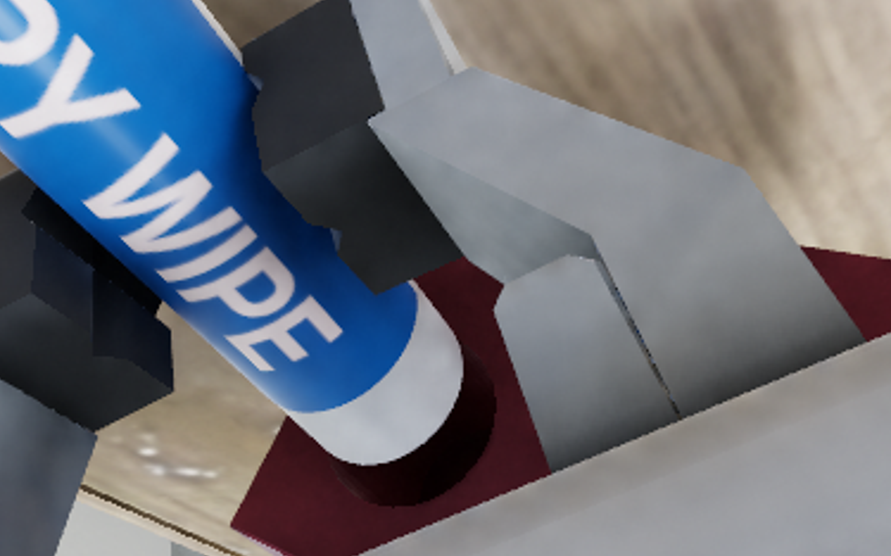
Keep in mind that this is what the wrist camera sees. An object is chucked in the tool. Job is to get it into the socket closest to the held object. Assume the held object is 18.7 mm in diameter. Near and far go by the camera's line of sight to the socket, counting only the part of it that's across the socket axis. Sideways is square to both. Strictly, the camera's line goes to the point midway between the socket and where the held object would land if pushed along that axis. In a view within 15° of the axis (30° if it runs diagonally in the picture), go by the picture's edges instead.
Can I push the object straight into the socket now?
Not yet. Tilt the object's back end 4.4° nearer to the camera, pivoting on its leading end. Then push it straight in.
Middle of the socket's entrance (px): [407, 414]
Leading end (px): [386, 385]
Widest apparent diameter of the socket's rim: 187 px
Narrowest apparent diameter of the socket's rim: 156 px
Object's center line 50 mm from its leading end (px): [91, 60]
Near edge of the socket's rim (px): [465, 476]
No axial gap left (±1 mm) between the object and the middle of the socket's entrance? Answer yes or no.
No
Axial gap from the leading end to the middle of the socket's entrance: 0.7 cm
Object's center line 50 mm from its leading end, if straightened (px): [102, 80]
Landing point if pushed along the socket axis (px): [410, 411]
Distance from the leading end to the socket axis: 0.0 cm
